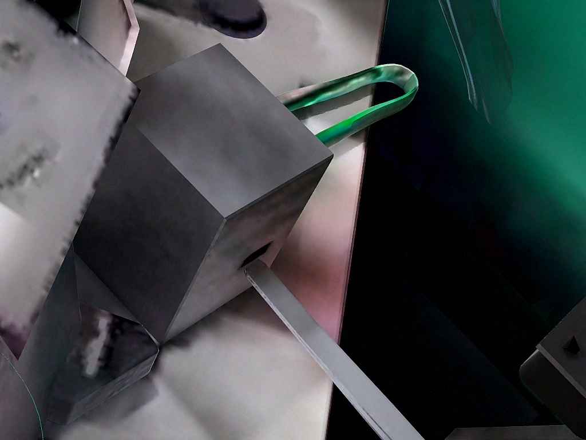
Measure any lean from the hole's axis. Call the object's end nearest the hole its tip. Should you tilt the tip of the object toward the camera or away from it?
away
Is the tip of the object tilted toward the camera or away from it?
toward
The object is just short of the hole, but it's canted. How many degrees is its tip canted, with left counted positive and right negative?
-2°
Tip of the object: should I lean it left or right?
Left.
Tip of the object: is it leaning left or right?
Right.
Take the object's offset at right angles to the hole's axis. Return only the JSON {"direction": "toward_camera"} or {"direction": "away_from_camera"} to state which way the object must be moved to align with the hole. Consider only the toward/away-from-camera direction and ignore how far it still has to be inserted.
{"direction": "toward_camera"}
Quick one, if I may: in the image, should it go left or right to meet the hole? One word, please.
right
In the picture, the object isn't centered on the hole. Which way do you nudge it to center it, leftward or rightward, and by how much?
Rightward, 3.1 mm
